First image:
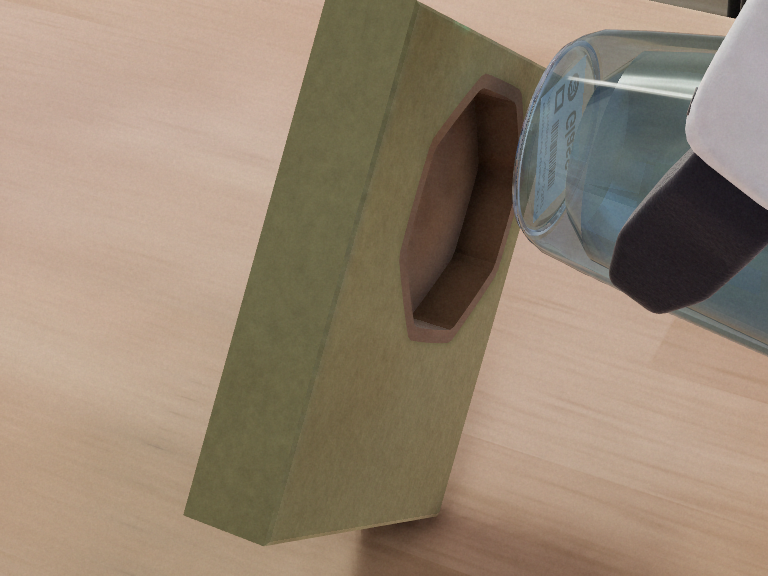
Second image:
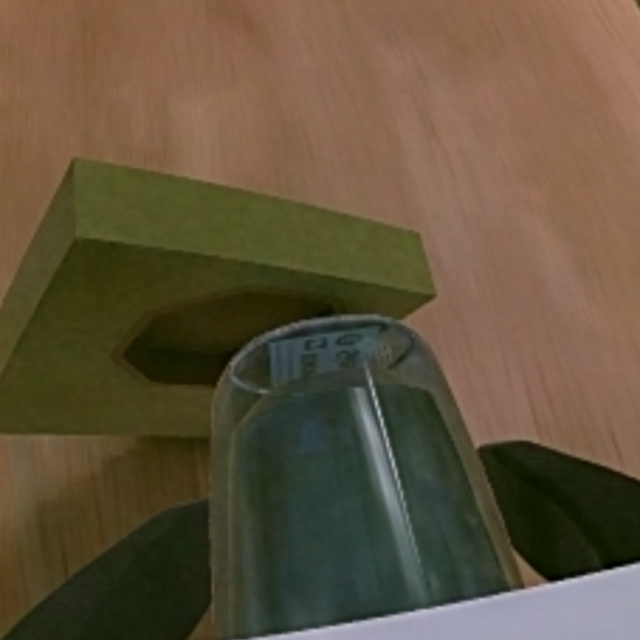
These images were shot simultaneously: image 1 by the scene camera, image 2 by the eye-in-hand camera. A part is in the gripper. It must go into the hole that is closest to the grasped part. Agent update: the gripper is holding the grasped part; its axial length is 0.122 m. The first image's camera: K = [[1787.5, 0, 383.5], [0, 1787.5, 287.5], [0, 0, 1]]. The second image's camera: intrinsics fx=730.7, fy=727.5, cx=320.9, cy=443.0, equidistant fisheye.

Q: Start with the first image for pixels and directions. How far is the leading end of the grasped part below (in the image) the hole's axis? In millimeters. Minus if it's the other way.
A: -22.0
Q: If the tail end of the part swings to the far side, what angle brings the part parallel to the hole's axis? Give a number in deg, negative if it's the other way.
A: -1
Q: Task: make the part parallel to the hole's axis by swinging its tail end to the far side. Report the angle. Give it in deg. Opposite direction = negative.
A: -1
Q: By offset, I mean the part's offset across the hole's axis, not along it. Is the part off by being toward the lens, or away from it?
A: Away from the lens, 10.5 mm.
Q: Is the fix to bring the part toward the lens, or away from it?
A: Toward the lens, 10.5 mm.
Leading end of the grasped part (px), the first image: (553, 137)
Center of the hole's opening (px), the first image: (466, 212)
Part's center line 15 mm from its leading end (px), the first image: (613, 153)
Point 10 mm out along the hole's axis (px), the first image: (505, 223)
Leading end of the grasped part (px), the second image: (320, 355)
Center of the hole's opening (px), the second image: (234, 345)
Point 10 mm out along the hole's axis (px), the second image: (239, 379)
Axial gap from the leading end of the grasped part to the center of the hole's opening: 12.0 mm
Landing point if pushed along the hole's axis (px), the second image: (311, 312)
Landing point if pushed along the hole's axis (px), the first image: (507, 125)
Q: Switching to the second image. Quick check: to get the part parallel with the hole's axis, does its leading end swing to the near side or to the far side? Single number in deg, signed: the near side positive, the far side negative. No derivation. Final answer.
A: 0
